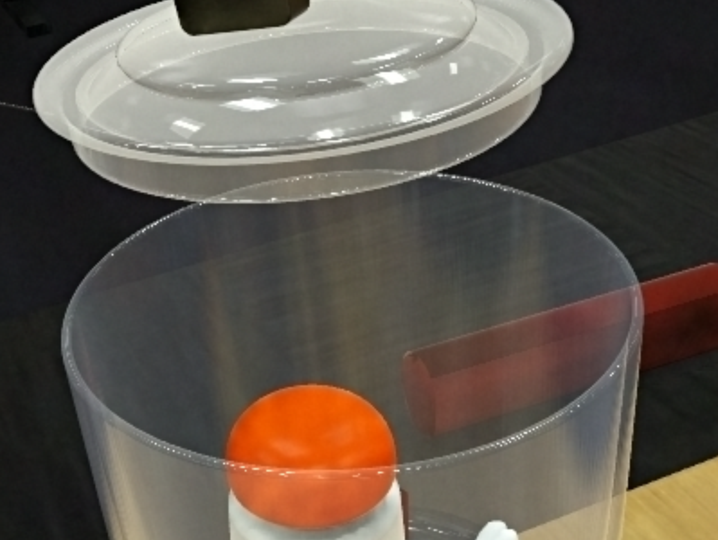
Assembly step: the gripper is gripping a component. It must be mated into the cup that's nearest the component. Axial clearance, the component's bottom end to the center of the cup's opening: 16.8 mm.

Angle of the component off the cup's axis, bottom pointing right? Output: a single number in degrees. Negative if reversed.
1
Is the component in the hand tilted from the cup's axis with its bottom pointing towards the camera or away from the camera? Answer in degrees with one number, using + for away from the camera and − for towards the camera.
-1
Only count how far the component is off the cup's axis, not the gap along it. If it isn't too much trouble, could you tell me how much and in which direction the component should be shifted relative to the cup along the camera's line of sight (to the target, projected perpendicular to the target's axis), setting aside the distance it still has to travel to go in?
39.1 mm toward the camera
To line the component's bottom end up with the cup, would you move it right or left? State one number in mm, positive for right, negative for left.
4.0
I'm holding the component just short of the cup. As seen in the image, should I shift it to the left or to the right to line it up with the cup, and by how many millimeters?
To the right, 4.0 mm
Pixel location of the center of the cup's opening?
[341, 291]
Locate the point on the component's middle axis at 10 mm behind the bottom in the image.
[295, 49]
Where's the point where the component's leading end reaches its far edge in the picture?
[297, 32]
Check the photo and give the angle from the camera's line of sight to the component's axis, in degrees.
69
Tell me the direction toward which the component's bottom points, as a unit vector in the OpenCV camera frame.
[0.14, 0.88, 0.46]
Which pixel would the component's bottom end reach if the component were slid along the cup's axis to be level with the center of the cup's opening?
[309, 186]
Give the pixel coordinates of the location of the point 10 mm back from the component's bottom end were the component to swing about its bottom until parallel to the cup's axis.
[296, 49]
